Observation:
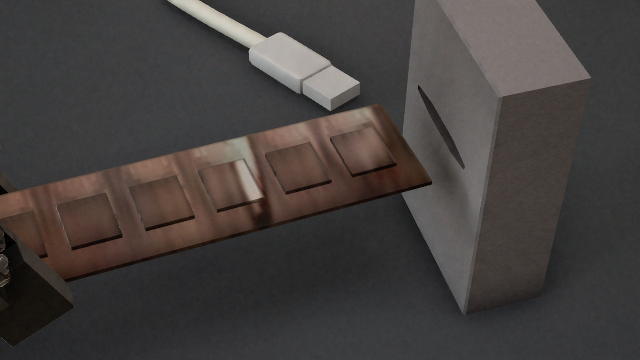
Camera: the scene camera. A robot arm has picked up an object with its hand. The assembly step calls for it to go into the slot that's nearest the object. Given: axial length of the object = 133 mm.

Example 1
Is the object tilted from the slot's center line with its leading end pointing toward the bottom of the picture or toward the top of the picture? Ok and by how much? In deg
2 deg up
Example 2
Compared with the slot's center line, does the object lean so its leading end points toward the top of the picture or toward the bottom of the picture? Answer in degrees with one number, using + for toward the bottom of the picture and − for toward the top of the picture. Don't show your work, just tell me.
-2
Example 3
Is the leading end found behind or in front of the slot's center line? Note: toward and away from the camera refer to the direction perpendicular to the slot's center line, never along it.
Behind
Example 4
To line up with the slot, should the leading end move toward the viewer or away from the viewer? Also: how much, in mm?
1.6 mm toward
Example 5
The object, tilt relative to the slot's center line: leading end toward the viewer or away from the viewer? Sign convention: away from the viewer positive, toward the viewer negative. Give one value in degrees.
4
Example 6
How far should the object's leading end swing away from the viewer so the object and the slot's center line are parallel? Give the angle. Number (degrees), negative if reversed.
-4
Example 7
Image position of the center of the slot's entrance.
(440, 126)
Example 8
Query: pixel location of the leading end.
(405, 142)
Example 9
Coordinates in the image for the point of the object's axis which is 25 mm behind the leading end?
(305, 168)
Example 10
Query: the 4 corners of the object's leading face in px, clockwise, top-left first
(381, 102), (432, 180), (432, 184), (380, 106)
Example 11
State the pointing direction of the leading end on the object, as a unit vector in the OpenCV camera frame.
[0.92, -0.24, 0.30]
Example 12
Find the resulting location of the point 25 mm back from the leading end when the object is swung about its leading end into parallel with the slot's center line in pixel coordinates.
(302, 164)
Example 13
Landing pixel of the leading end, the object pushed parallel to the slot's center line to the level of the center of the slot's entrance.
(440, 135)
